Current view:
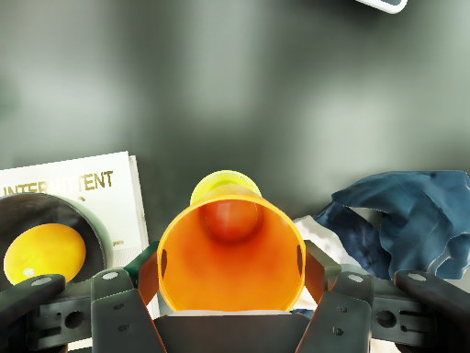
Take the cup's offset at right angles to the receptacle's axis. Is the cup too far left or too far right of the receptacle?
right
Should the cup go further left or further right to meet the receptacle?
left
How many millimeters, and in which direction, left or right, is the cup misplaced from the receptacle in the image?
4.0 mm, right
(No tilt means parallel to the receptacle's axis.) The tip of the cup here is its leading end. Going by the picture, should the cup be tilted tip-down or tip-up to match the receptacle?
tip-down
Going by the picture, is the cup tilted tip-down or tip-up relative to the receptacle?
tip-up
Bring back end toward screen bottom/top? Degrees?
Toward screen top, 10°
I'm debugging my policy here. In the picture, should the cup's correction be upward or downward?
Upward
